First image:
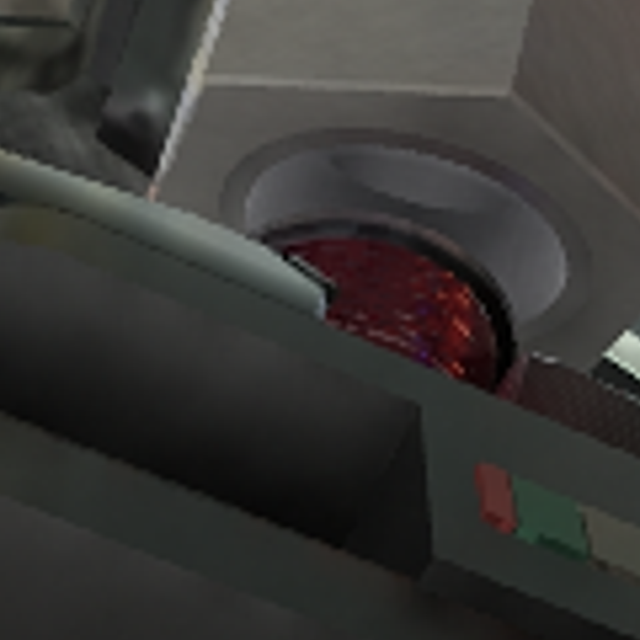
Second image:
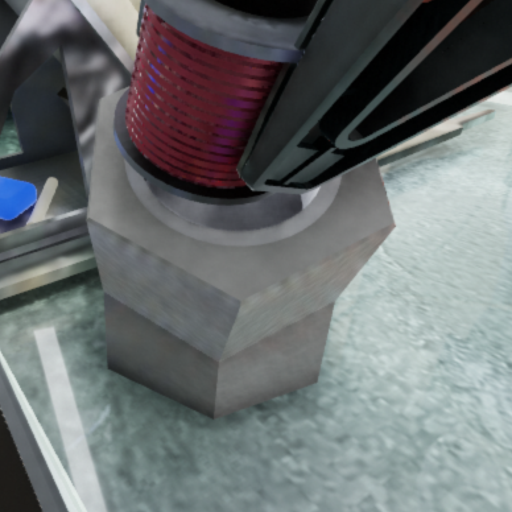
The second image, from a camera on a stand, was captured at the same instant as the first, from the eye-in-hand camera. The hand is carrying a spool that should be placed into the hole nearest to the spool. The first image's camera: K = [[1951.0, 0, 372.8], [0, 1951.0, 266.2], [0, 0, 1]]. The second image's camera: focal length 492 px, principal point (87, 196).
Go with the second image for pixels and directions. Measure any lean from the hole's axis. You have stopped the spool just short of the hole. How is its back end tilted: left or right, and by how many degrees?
Right, 9°
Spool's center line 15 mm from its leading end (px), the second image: (231, 56)
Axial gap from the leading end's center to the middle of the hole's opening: 7.1 mm
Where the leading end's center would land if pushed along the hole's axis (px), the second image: (201, 159)
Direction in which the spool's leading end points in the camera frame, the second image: [-0.08, 0.64, 0.76]
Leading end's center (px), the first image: (362, 325)
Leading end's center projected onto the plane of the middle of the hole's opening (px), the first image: (377, 265)
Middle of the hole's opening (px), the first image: (404, 246)
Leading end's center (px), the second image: (204, 133)
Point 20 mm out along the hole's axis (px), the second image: (245, 66)
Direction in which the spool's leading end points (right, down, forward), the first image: [0.16, -0.69, 0.71]

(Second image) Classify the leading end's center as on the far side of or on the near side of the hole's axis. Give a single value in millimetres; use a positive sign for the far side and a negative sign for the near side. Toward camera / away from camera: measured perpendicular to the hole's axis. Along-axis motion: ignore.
-2.3

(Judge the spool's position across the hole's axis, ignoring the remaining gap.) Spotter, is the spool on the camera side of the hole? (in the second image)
Yes
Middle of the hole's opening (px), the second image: (229, 152)

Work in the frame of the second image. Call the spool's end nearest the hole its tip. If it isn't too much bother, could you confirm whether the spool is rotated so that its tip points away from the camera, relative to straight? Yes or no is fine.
No

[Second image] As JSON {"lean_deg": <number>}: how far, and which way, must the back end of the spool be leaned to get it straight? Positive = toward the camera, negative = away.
{"lean_deg": 10}

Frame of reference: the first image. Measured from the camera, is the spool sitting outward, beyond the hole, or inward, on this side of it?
Outward

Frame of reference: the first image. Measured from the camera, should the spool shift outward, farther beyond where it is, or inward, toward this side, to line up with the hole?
Inward
